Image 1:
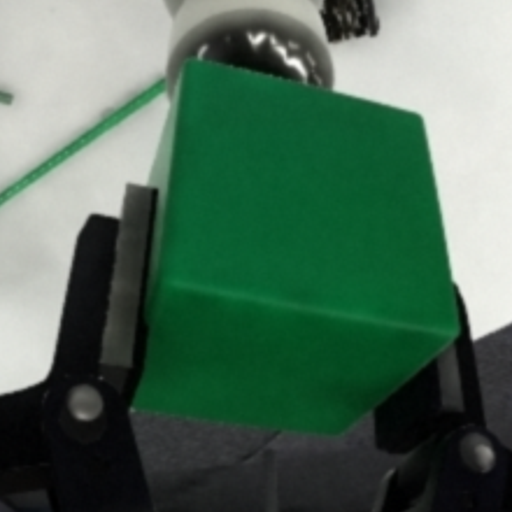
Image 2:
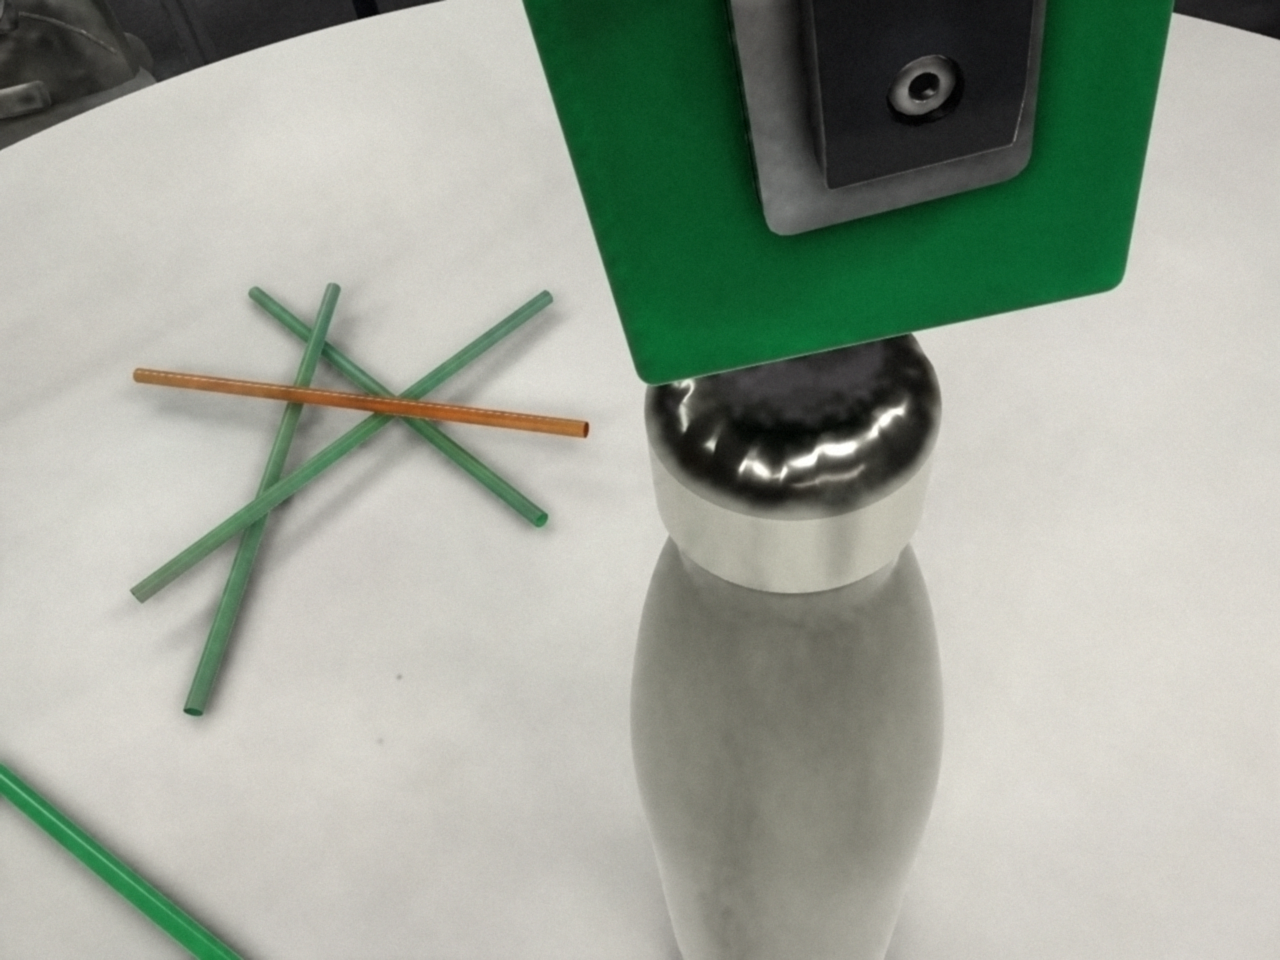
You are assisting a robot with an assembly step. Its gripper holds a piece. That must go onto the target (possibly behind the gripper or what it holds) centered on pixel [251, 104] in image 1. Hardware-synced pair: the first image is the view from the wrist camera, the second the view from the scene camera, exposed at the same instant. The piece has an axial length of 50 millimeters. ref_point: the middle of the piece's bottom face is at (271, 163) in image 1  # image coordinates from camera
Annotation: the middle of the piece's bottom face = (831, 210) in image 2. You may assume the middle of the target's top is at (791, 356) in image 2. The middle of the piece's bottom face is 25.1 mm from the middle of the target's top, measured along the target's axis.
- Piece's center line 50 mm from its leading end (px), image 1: (269, 379)
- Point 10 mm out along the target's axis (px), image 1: (253, 130)
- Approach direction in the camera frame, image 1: [0.01, -0.72, 0.70]
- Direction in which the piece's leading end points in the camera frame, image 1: [0.05, -0.79, 0.61]
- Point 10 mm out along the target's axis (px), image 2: (793, 300)
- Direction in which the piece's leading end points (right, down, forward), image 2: [0.22, 0.63, 0.74]
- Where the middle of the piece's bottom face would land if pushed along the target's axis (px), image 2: (823, 363)
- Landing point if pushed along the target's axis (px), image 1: (265, 93)
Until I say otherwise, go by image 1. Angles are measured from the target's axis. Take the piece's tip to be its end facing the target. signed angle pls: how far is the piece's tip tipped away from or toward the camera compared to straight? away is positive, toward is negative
-6°
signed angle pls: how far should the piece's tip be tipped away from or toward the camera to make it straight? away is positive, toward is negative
+6°
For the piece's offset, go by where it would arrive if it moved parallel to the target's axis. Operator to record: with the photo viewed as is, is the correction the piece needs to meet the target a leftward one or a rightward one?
Leftward
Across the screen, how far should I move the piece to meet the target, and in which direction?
3.4 mm to the left
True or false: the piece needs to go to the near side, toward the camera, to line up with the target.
False
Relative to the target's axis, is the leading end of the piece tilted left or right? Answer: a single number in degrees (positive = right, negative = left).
3
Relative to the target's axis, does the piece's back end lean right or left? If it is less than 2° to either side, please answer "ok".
Left
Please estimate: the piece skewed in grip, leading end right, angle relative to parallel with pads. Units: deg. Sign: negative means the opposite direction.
0
